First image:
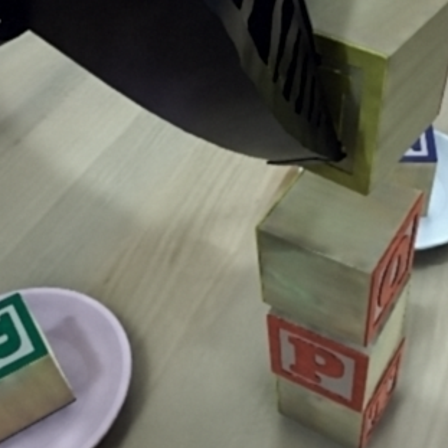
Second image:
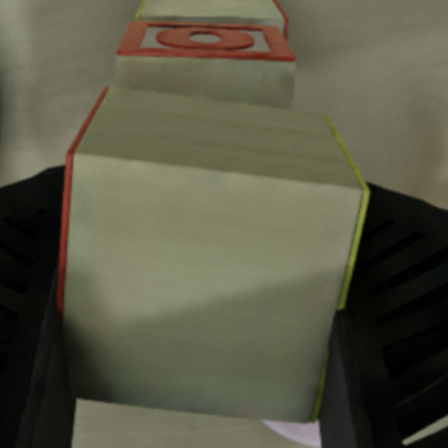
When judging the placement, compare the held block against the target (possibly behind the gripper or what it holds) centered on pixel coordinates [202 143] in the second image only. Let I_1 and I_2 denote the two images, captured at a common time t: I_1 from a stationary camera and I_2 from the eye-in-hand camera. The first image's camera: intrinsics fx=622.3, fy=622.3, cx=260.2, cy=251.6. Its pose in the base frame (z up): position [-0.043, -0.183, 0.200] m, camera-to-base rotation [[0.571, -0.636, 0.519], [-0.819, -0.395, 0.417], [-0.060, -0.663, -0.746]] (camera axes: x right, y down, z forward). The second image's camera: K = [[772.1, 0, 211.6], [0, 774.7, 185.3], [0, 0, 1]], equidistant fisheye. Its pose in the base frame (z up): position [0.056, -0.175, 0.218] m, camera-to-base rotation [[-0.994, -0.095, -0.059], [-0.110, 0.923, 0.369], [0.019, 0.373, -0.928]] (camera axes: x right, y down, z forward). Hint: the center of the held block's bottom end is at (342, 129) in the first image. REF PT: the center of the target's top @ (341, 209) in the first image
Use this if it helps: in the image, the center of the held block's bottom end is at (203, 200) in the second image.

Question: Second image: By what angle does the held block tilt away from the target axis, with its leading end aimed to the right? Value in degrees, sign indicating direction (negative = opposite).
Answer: 0.9

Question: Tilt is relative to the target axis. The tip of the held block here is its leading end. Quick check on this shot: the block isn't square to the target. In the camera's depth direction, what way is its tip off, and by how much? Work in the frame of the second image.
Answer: Away from the camera, 1.7°

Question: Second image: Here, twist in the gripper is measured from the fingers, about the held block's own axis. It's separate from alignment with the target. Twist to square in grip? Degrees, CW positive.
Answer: -7.4°

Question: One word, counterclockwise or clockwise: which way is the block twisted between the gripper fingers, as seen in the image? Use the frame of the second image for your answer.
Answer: clockwise

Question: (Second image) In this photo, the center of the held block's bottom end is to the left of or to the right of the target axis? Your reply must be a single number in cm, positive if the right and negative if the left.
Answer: -0.01

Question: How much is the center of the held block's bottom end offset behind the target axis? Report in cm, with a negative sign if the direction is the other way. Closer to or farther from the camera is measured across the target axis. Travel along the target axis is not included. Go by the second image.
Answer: 0.06

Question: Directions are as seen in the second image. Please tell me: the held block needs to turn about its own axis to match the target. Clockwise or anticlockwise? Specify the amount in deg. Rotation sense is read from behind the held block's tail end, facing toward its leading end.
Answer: 5.2 degrees anticlockwise

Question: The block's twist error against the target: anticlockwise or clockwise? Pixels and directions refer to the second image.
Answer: The twist error is clockwise.

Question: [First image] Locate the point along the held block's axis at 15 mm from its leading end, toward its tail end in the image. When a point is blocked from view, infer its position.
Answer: (348, 64)

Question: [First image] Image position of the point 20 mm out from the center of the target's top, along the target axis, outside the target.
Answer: (344, 141)

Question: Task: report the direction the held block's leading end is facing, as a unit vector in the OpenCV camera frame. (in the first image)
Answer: [0.03, 0.66, 0.75]

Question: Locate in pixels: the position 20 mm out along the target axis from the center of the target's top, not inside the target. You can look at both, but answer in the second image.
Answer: (203, 188)

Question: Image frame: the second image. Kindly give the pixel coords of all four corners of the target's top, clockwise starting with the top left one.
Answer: (114, 50), (297, 56), (283, 229), (114, 223)

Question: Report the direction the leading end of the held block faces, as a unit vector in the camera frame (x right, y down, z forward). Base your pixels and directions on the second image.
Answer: [0.00, -0.35, 0.94]

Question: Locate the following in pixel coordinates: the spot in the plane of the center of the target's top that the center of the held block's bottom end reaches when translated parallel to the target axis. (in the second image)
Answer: (202, 146)

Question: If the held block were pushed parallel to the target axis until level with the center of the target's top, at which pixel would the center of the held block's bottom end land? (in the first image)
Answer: (338, 208)
